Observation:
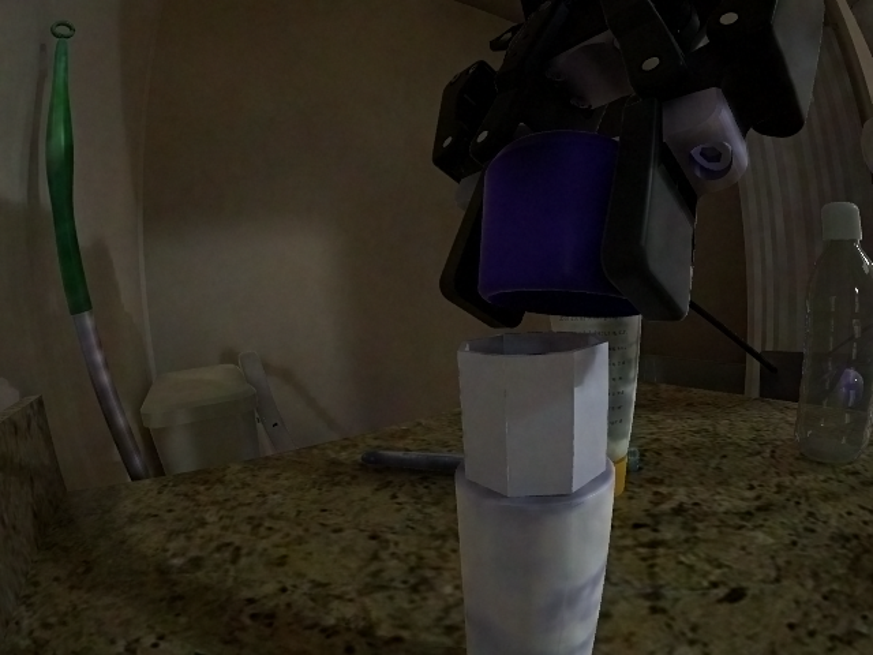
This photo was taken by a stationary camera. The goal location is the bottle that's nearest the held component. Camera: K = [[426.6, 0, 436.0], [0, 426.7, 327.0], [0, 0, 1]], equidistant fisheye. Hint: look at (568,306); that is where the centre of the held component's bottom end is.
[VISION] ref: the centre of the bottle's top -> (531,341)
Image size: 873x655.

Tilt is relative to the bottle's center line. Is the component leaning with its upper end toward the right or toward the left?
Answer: Its upper end is leaning toward the right.
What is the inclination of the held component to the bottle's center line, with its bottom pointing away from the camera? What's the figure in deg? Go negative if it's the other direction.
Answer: -12
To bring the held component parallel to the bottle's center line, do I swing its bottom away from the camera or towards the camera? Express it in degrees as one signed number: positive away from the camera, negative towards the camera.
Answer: 12
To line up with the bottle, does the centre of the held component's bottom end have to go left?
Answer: Yes
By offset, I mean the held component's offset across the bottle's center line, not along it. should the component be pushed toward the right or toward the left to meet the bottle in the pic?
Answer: toward the left
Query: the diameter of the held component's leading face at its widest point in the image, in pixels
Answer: 180 px
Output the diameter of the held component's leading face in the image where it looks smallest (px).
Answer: 26 px
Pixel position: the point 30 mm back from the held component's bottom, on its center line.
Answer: (571,168)
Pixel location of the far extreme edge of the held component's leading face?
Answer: (563,317)
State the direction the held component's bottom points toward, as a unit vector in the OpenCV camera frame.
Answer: [-0.09, 0.99, -0.07]
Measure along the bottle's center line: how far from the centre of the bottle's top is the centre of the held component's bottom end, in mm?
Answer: 6.7 mm
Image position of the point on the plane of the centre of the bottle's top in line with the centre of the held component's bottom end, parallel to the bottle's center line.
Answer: (569,340)
